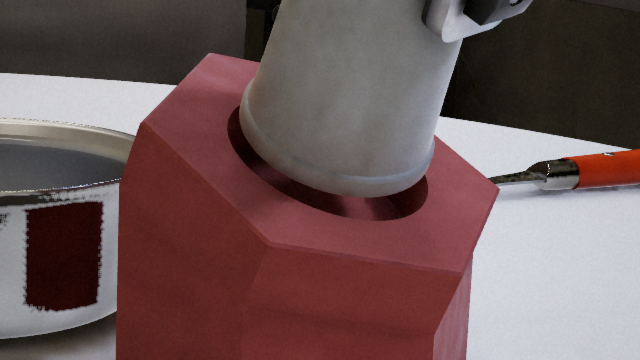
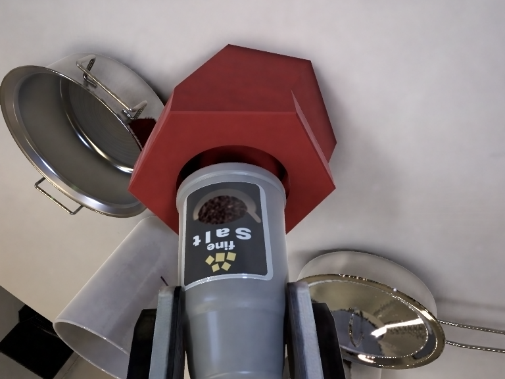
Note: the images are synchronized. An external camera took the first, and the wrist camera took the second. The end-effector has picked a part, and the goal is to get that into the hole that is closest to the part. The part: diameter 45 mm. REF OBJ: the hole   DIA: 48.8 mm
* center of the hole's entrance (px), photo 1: [328, 155]
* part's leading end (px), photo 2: [231, 196]
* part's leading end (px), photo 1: [333, 137]
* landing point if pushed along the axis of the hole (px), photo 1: [327, 153]
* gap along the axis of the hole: 4.3 mm
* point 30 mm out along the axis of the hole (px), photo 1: [374, 44]
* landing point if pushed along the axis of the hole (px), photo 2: [231, 189]
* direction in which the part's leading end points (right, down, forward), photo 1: [-0.25, 0.78, 0.58]

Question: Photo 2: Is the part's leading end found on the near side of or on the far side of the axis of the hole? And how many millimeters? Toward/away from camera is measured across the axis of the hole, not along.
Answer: near side, 0.5 mm

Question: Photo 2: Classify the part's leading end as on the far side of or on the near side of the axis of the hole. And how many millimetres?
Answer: near side, 0.5 mm
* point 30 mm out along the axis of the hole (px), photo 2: [235, 247]
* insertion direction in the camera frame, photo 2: [-0.05, -0.70, 0.71]
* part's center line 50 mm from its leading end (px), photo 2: [235, 316]

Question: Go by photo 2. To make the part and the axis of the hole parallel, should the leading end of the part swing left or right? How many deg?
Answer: right, 1°

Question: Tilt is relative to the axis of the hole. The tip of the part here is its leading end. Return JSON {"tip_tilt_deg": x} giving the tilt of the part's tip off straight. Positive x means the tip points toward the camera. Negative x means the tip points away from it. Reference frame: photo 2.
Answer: {"tip_tilt_deg": 7}

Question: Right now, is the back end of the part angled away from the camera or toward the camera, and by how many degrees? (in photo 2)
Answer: Away from the camera, 7 degrees

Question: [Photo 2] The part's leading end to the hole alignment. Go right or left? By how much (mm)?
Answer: right, 1.0 mm
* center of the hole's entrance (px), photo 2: [233, 190]
